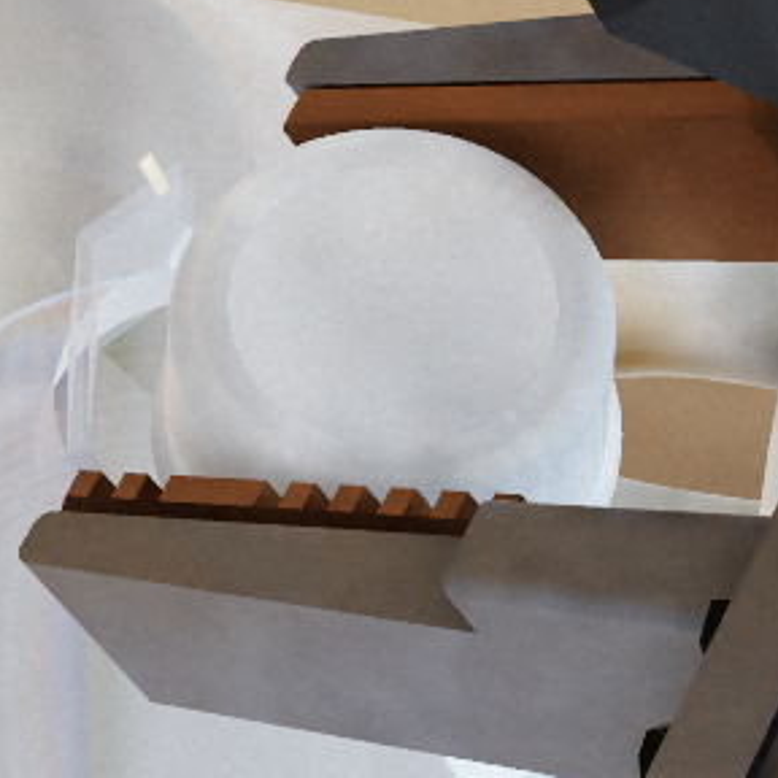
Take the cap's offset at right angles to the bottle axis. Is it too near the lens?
Yes
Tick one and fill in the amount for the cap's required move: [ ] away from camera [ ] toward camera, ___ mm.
Away from camera, 13.3 mm
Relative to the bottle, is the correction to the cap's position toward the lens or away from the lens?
Away from the lens
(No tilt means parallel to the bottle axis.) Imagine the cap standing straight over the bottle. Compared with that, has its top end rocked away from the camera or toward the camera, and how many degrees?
Toward the camera, 5 degrees.
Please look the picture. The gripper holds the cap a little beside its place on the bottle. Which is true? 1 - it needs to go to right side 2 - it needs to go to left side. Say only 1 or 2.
2
